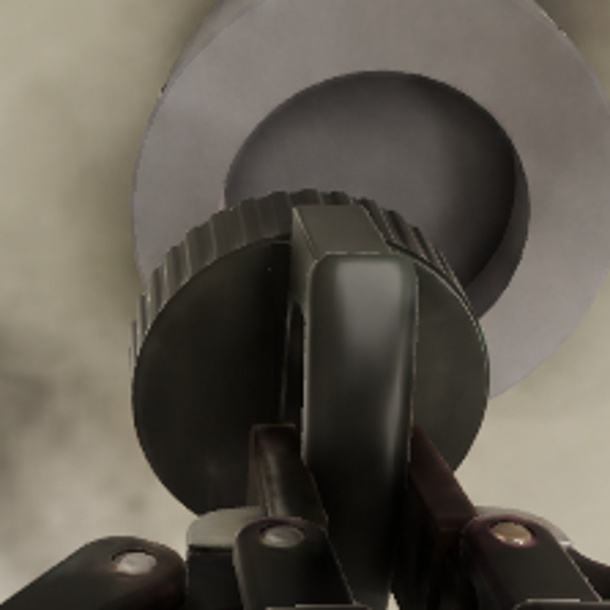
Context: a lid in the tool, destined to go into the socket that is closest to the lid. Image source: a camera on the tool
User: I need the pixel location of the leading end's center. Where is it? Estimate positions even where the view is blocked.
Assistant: (297, 352)
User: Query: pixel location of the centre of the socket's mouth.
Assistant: (371, 228)
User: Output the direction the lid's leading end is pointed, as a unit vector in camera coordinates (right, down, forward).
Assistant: [-0.06, -0.51, 0.86]
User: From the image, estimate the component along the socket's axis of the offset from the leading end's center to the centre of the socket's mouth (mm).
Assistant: 37.4 mm
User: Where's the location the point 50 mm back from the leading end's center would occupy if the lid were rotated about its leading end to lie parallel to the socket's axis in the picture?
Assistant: (294, 498)
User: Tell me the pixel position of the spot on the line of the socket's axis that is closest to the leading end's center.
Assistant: (380, 300)
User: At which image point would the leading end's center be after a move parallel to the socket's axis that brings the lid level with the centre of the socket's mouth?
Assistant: (299, 275)
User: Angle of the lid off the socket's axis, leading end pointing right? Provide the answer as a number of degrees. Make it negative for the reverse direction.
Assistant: -8
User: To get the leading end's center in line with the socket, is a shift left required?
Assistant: no
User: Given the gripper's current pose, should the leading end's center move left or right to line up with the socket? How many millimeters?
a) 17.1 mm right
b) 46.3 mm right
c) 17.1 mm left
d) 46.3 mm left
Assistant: a
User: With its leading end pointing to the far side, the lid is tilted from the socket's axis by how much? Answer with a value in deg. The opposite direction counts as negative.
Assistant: 1
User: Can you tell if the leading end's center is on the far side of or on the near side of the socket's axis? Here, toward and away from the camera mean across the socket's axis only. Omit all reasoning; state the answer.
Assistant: far side
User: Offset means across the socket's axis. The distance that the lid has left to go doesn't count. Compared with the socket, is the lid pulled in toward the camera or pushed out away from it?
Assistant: Pushed out
